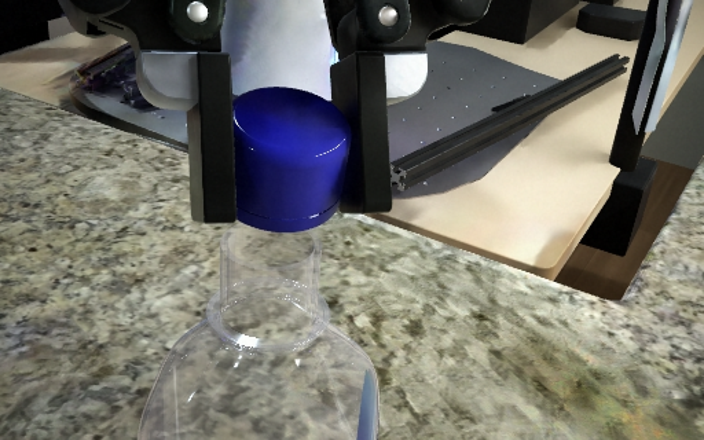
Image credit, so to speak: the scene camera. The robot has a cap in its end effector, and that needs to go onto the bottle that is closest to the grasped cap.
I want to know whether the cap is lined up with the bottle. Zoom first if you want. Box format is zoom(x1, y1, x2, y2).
zoom(110, 90, 400, 380)
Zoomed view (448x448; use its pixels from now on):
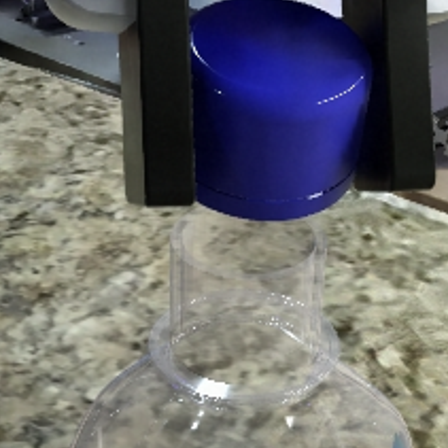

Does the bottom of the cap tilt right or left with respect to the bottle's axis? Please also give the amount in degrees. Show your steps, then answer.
Bottom at (259, 157)
20 mm back along its center line: (273, 54)
If it were straight, that would be at (264, 41)
The difference has a component of 8.9 px right
At about 6.63 px/mm, that's 8.9 / 6.63 = 1.3 mm
Its back end leans asin(1.3 / 20) = 4° that way, so its bottom points left
Answer: Left, 4°

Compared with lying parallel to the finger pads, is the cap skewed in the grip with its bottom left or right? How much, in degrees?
Right, 1°

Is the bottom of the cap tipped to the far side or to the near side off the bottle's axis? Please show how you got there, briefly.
If it were straight, the cap would be seen about 63° from end-on
It's seen about 51° from end-on
Its back end leans 63 - 51 = 12° to the near side, so its bottom points to the far side
Answer: Far side

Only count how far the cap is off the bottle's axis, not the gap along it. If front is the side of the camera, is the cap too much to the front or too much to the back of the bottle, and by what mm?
Too much to the back, 4.6 mm.

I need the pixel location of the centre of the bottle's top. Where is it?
(249, 237)

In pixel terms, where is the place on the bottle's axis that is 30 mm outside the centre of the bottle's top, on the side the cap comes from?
(256, 66)

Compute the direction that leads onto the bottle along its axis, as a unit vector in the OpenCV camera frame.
[-0.09, 0.87, 0.49]

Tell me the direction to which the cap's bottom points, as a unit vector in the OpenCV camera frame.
[-0.16, 0.75, 0.64]

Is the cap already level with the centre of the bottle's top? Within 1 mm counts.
No

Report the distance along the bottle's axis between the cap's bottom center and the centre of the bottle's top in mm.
12.4 mm

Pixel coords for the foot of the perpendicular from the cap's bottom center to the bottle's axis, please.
(252, 170)

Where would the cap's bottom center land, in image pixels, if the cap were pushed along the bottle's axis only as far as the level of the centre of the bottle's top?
(256, 223)
